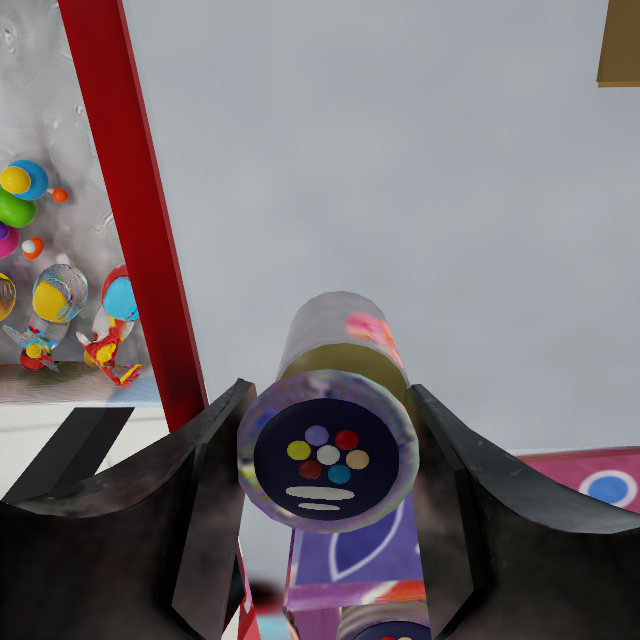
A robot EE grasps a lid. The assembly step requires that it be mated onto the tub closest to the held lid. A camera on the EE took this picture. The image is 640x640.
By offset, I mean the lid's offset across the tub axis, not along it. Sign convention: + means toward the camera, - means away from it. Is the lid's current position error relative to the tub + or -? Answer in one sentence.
The error is +.
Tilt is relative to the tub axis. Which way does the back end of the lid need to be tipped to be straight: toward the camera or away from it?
The back end needs to be tipped away from the camera.
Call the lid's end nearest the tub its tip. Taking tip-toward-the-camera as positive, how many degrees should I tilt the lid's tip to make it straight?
4.3 degrees
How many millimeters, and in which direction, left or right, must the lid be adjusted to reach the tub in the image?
4.7 mm, right
